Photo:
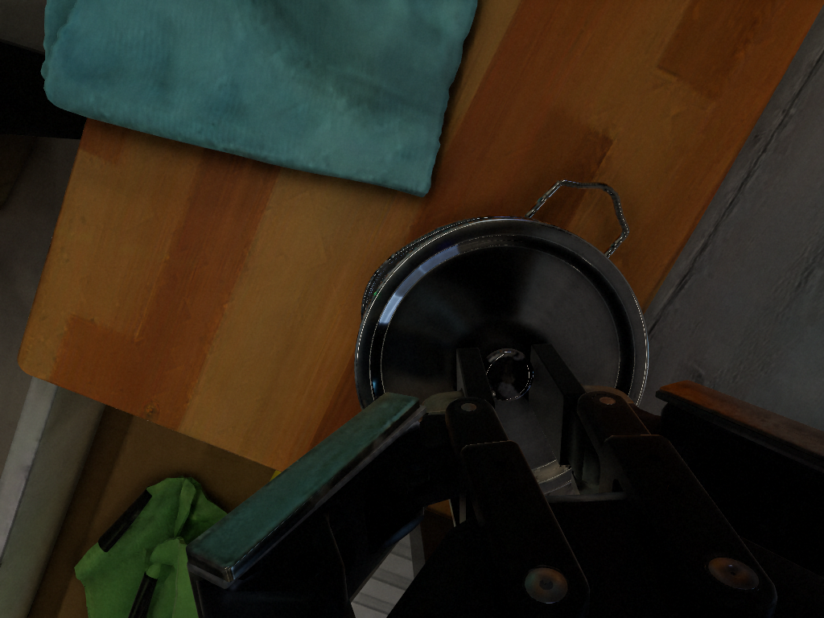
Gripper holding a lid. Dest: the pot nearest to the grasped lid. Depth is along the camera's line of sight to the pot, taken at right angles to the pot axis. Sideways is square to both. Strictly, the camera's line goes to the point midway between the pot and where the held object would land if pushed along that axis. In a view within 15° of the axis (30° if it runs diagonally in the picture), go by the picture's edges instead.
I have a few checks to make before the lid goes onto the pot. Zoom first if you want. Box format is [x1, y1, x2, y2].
[190, 40, 680, 530]
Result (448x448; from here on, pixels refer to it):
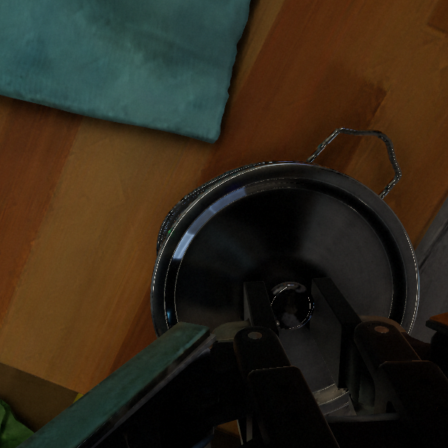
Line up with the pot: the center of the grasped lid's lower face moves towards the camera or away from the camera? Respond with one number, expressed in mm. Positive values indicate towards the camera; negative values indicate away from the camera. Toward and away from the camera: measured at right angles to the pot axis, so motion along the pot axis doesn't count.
-0.6
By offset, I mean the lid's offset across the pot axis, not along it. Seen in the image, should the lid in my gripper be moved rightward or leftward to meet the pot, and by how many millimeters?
Rightward, 0.9 mm
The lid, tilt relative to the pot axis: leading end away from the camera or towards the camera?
away
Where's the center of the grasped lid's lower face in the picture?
(283, 297)
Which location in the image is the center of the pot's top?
(274, 273)
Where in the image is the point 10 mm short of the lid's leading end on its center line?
(289, 305)
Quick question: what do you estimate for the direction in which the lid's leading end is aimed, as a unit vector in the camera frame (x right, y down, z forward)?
[-0.02, -0.19, 0.98]
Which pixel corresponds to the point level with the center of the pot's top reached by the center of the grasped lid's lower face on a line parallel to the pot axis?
(271, 273)
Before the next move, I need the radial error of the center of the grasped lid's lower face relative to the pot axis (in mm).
1.1 mm
